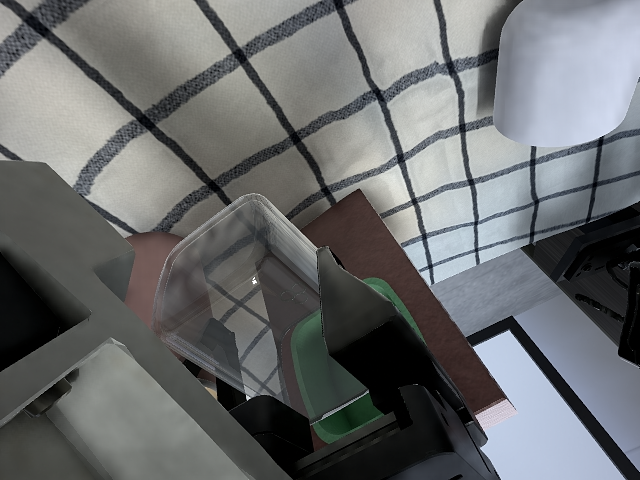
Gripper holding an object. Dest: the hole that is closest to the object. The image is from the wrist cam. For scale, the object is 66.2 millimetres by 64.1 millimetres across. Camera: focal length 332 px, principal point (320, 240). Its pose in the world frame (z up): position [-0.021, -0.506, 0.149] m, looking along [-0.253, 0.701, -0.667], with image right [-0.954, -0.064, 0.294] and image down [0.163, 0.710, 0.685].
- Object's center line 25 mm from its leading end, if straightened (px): (303, 338)
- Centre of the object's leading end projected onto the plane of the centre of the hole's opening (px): (337, 354)
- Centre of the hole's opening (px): (353, 353)

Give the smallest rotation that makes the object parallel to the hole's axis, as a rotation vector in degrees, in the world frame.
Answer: [-8, -6, 2]

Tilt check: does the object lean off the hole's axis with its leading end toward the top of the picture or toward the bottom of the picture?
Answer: Down

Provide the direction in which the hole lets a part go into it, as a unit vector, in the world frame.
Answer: [-0.59, 0.80, 0.00]

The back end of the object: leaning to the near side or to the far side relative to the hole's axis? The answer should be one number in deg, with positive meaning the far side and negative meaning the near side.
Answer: 7

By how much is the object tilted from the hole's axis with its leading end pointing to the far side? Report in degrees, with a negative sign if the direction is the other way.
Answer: -7
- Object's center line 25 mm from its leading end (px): (303, 330)

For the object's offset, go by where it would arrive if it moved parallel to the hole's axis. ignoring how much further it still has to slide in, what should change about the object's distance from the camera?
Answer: make it closer

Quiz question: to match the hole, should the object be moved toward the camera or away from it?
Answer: Toward it
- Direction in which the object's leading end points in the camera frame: [0.54, 0.61, 0.59]

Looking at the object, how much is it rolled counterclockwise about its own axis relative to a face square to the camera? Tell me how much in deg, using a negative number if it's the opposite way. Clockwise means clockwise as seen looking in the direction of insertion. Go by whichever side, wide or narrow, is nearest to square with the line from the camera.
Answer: -29

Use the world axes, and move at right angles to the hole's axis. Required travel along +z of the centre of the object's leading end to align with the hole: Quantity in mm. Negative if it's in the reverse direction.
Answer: 3.9
